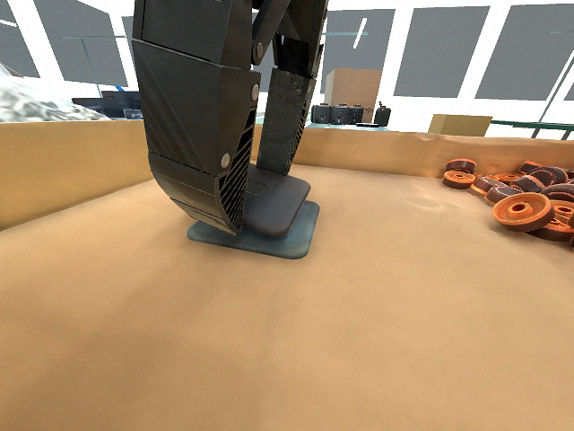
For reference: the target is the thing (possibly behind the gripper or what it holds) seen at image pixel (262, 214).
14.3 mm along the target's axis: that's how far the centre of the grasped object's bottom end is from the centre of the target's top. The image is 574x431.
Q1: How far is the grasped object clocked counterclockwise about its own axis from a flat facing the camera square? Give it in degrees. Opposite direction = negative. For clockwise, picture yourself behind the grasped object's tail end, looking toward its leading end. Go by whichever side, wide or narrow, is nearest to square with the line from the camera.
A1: -23

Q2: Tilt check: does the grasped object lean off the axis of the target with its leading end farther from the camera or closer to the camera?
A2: farther

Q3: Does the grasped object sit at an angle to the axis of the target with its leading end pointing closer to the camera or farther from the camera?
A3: farther

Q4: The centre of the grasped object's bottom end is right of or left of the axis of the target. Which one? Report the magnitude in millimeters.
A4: 6.9 mm left

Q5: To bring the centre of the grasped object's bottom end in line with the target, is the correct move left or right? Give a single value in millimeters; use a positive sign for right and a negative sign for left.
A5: 6.9

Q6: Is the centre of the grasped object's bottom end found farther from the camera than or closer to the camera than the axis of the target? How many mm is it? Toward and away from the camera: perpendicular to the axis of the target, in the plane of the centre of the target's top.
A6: 9.6 mm farther

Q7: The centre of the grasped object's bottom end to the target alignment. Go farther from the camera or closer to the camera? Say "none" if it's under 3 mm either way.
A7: closer

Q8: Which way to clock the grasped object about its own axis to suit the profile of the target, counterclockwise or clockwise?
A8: counterclockwise

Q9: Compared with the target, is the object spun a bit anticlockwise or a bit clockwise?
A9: clockwise

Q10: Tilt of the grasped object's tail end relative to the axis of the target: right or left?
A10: right

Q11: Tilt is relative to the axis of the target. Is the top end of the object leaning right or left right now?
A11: Right

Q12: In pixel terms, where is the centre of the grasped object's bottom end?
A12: [251, 190]

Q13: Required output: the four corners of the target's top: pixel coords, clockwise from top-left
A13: [178, 233], [236, 190], [321, 201], [306, 257]

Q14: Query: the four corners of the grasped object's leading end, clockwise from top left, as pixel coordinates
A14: [163, 196], [231, 159], [312, 185], [284, 241]

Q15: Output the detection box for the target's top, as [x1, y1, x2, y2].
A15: [178, 190, 321, 257]

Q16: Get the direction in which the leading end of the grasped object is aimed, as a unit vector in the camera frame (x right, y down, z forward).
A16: [-0.19, 0.80, 0.57]

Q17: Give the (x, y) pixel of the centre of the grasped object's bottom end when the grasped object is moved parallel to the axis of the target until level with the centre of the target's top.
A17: [251, 208]

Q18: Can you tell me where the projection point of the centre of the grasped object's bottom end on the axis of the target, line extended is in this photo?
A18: [261, 195]
